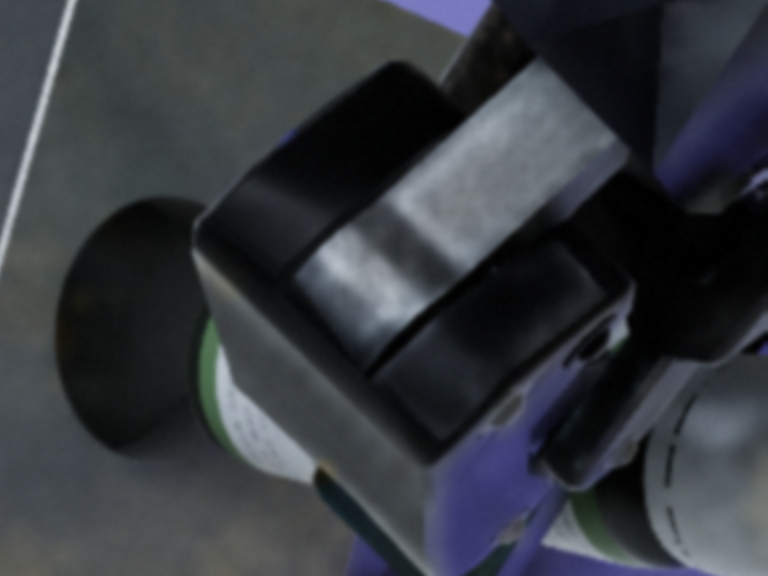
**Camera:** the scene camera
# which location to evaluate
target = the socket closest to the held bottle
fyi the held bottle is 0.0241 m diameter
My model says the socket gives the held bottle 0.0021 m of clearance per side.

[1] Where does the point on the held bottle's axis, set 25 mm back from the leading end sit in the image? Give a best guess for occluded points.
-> (421, 391)

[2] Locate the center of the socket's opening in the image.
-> (161, 329)

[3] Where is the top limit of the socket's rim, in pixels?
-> (178, 196)

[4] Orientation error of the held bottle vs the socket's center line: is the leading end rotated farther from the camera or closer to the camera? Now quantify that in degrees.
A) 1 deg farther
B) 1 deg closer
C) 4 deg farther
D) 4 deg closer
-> D

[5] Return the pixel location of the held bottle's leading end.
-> (257, 353)

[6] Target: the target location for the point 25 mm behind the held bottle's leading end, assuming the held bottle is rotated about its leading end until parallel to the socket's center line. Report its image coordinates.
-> (412, 373)

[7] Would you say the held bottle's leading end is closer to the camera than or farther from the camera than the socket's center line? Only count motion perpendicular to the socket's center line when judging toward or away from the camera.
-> farther

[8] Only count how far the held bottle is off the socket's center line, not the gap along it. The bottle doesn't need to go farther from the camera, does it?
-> No, it doesn't.

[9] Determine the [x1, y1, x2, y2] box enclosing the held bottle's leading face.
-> [177, 247, 334, 457]

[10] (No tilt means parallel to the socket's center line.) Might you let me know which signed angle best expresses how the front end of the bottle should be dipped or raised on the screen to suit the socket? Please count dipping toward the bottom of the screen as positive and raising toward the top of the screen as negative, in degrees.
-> +4°

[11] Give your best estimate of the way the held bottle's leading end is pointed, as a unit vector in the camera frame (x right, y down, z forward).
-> [-0.62, -0.14, 0.78]

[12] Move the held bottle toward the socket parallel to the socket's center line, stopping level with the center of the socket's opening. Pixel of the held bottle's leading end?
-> (231, 349)

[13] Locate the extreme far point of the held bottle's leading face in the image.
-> (332, 362)
